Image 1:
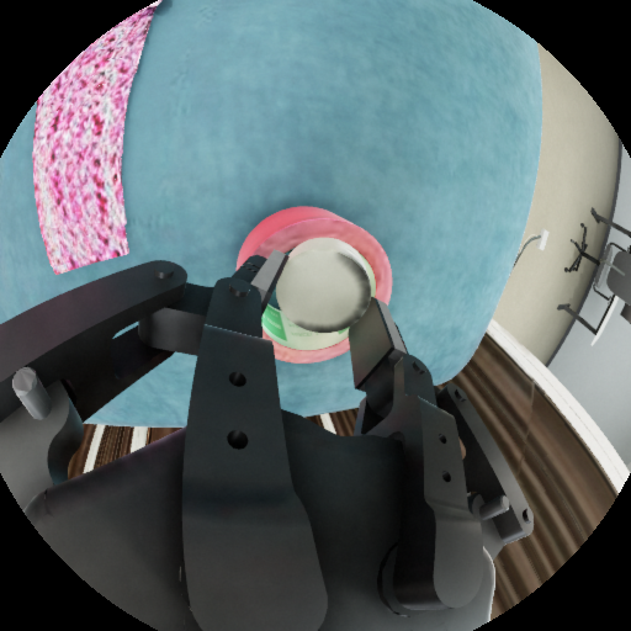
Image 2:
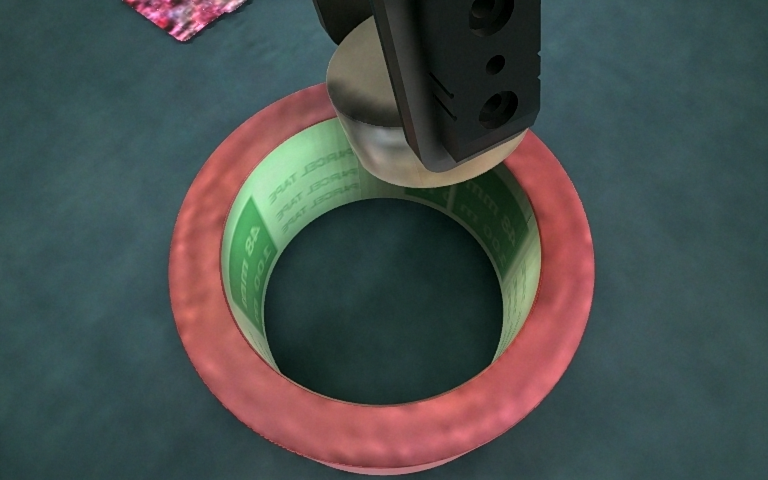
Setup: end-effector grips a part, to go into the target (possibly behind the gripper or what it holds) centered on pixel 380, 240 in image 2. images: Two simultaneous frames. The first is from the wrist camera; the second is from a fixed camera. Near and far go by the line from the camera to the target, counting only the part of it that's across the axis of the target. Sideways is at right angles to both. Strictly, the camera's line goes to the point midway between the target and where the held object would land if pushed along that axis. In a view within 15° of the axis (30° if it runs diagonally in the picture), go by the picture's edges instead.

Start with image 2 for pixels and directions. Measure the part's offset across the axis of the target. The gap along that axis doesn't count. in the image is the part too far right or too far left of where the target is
too far right
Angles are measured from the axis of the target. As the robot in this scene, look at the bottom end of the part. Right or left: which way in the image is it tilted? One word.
right
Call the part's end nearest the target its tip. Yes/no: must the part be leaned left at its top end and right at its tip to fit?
no
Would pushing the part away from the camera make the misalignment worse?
Yes
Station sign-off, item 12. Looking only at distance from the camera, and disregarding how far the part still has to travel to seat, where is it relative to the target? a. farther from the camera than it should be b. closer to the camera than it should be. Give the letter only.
a
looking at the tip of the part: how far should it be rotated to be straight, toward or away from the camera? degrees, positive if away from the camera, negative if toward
+11°
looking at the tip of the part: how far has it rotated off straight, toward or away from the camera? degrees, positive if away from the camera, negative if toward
-11°
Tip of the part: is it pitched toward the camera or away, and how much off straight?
Toward, 11°
